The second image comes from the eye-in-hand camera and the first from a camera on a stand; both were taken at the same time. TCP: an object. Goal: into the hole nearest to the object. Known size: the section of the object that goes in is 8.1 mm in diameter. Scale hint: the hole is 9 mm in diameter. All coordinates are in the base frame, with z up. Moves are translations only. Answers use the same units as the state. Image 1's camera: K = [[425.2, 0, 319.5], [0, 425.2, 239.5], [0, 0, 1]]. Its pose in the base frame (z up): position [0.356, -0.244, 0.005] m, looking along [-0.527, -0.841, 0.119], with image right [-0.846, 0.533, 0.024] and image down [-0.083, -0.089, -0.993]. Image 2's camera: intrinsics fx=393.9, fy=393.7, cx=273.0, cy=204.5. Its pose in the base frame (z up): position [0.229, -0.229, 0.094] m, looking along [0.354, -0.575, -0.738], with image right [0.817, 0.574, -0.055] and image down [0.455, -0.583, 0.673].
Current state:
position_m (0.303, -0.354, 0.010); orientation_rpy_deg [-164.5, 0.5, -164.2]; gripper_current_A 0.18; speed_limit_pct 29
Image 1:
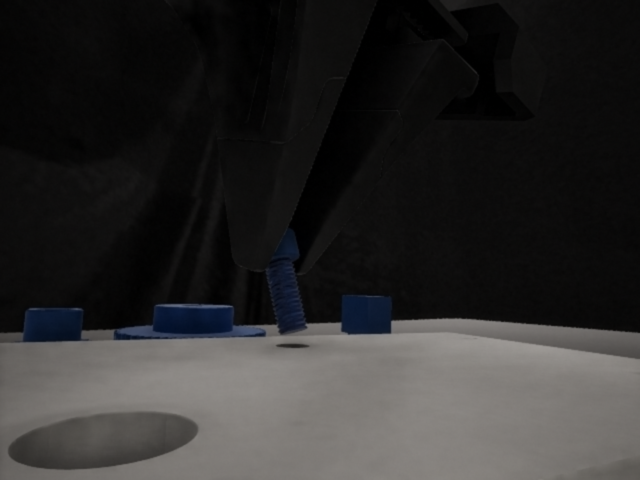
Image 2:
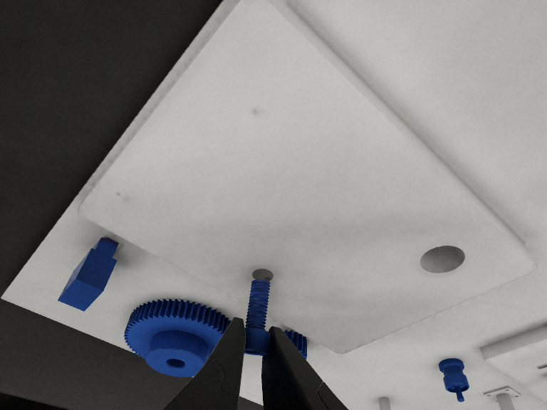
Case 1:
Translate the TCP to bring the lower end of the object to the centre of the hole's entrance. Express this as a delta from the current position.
(0.000, 0.000, -0.004)
